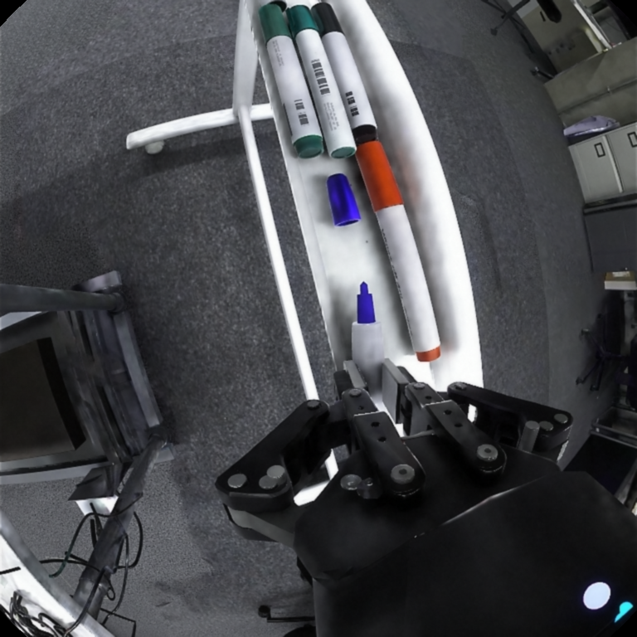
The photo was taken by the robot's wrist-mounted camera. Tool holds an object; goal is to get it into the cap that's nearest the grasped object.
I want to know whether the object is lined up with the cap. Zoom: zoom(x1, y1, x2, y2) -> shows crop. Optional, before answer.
zoom(310, 200, 480, 370)
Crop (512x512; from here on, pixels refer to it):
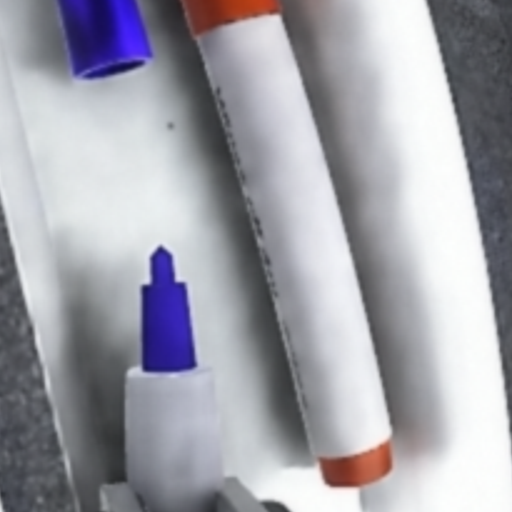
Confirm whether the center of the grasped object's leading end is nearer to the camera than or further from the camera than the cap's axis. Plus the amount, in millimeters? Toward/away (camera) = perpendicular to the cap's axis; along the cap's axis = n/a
Hard to tell from this view: somewhere between 14 mm nearer and 2 mm nearer. I'd look again from closer, or from another side.
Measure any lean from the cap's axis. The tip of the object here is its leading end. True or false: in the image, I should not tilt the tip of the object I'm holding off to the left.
False
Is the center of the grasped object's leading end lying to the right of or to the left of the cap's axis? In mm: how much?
1 mm right
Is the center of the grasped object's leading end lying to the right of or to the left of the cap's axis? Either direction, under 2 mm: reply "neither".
neither
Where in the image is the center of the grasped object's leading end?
x=160, y=244
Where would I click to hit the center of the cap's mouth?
x=113, y=69
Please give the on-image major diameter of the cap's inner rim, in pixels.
64
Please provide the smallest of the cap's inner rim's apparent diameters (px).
10
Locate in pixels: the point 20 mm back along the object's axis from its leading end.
x=168, y=356
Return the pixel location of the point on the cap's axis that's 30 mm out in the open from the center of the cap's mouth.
x=152, y=226
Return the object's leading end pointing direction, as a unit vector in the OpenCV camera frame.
[-0.09, -0.99, -0.14]
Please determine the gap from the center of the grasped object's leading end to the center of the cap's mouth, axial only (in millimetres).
33
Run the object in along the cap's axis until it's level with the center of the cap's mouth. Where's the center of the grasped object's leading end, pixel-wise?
x=115, y=62
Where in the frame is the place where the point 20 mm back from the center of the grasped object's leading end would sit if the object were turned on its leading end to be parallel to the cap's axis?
x=185, y=354
